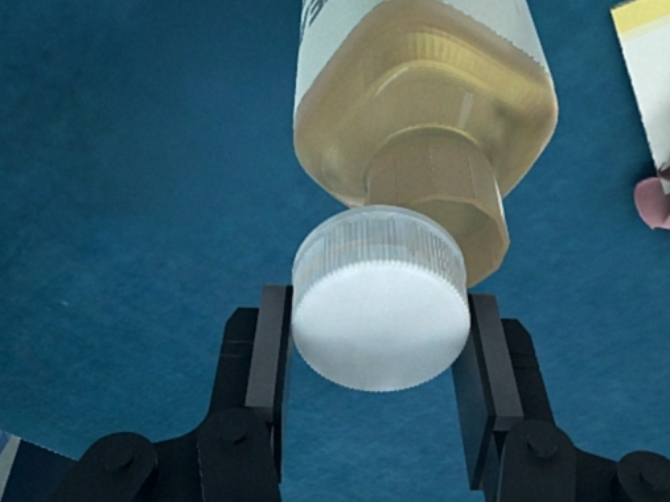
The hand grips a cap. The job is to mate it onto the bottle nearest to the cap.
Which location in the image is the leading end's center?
[378, 275]
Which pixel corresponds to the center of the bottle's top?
[437, 247]
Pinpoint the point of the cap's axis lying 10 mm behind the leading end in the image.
[379, 305]
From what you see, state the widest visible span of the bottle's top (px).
144 px
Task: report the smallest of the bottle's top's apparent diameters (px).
99 px
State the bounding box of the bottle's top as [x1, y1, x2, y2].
[365, 194, 509, 295]
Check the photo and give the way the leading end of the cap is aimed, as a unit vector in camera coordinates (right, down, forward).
[0.01, -0.59, 0.80]
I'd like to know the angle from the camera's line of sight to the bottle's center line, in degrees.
46 degrees
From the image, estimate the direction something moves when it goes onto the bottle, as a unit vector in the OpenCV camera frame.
[0.00, -0.71, 0.71]
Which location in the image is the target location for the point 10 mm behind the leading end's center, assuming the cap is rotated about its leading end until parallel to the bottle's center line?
[379, 310]
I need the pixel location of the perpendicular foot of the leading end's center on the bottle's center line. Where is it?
[439, 268]
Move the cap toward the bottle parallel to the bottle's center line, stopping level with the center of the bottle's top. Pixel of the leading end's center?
[377, 255]
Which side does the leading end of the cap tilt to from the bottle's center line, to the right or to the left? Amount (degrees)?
left, 1 degree
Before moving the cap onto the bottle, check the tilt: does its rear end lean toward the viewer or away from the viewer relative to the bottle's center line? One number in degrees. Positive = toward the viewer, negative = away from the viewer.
+9
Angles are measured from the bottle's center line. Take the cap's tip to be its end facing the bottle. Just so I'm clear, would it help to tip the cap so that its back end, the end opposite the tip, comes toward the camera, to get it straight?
No
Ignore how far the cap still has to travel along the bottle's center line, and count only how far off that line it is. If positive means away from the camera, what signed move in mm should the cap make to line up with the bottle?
-1.0 mm
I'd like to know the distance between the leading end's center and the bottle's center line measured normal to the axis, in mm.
13.5 mm
